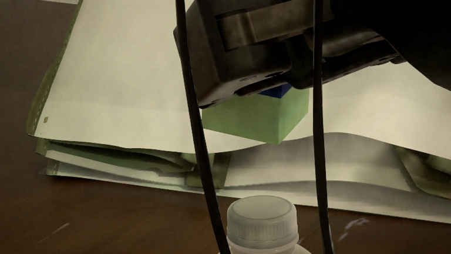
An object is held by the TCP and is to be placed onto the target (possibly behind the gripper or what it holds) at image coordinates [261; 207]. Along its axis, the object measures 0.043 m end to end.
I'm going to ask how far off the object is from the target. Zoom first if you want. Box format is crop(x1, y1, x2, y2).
crop(160, 40, 370, 250)
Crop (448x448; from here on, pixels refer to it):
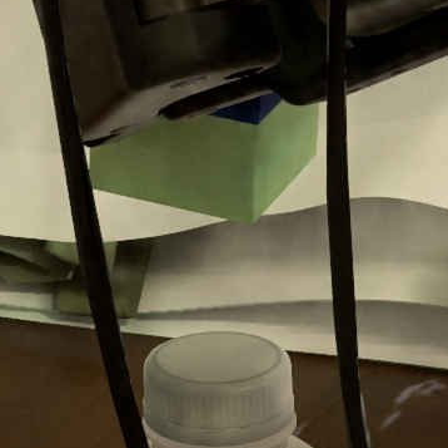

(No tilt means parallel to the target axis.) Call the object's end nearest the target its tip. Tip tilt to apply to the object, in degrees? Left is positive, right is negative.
-4°

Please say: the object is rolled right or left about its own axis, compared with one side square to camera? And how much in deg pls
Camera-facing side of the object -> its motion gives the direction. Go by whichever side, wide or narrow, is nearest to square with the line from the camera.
Left, 22°

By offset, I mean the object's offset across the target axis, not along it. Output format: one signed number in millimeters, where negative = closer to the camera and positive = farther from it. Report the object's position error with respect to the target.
-1.7

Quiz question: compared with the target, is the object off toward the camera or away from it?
Toward it

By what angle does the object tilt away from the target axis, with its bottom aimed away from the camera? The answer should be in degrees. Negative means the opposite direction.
6

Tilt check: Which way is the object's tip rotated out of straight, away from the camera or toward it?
The tip is rotated 6° away from the camera.

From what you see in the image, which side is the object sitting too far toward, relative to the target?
The left

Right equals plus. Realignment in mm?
1.3 mm

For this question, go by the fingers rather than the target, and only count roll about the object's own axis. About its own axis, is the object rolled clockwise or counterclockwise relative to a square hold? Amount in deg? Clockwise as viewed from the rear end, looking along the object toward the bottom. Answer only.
Counterclockwise, 33°

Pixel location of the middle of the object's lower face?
(204, 172)

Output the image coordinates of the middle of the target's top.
(217, 356)

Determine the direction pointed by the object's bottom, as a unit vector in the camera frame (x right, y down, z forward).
[-0.03, 0.90, 0.44]

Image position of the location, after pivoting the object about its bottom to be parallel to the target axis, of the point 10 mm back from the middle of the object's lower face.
(202, 119)

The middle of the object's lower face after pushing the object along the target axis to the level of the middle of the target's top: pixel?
(210, 360)
